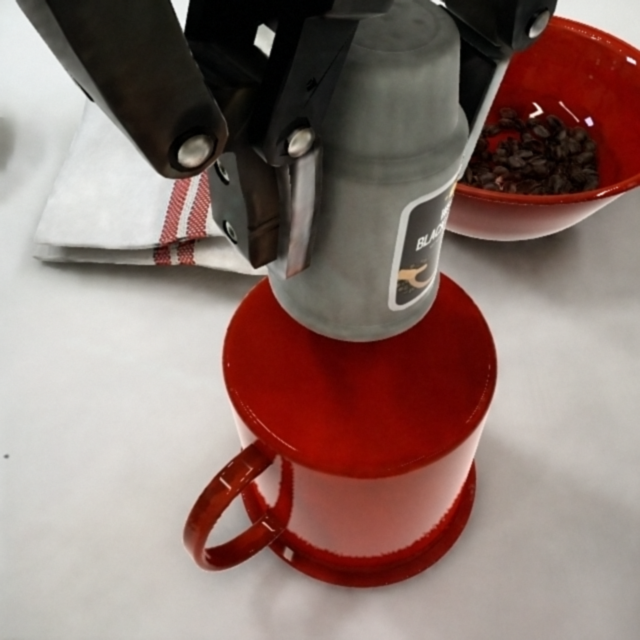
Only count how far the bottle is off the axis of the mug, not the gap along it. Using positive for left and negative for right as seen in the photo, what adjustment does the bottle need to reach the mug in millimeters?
-3.2 mm

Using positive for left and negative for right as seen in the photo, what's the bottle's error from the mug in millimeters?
+3.2 mm

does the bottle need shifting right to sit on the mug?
yes

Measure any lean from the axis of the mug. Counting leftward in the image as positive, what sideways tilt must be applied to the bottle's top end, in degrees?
3°

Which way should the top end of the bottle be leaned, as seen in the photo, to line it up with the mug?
Left

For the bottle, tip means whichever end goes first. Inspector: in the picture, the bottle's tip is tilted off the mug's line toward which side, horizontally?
Left

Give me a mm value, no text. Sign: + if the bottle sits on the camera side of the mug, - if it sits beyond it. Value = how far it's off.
-8.3

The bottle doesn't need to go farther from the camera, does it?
No, it doesn't.

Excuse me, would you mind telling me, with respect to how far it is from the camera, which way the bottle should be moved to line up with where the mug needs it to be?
Nearer the camera

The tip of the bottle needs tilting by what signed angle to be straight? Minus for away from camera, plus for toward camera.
+3°
